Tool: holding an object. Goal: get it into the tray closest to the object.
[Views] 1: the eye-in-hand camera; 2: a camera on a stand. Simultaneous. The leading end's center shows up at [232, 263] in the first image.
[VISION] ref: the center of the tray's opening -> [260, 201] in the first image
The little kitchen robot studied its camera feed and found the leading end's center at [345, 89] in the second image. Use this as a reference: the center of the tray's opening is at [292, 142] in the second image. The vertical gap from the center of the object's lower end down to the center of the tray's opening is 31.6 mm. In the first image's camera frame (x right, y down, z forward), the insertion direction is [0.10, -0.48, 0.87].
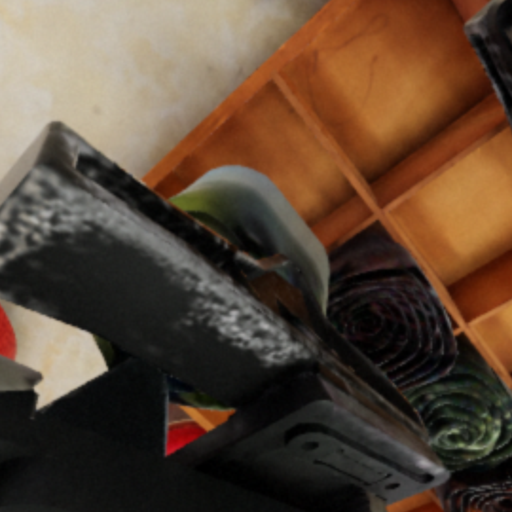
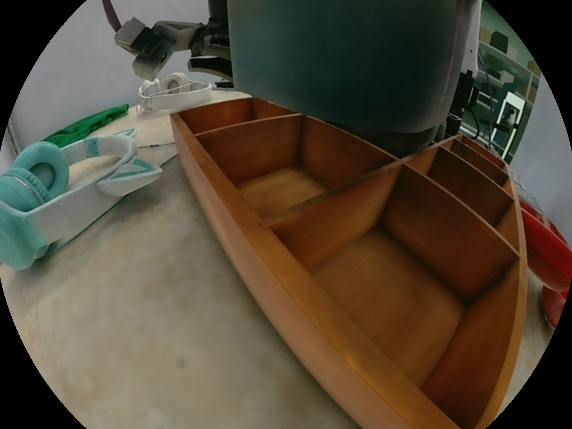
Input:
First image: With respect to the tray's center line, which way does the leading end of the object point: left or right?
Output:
Right
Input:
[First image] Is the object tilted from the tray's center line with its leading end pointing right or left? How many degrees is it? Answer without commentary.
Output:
Right, 4 degrees
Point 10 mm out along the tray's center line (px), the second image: [293, 124]
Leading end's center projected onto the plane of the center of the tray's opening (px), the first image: [240, 238]
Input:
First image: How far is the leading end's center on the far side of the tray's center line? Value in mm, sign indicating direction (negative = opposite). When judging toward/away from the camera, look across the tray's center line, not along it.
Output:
23
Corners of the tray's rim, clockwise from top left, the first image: [149, 189], [271, 76], [374, 213], [252, 300]
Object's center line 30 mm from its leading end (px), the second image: [353, 20]
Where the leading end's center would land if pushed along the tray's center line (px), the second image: [334, 155]
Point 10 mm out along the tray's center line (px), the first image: [259, 207]
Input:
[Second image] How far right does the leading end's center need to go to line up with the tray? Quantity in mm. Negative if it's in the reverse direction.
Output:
-21
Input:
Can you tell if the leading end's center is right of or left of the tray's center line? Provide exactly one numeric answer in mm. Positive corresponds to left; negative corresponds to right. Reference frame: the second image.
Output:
-21
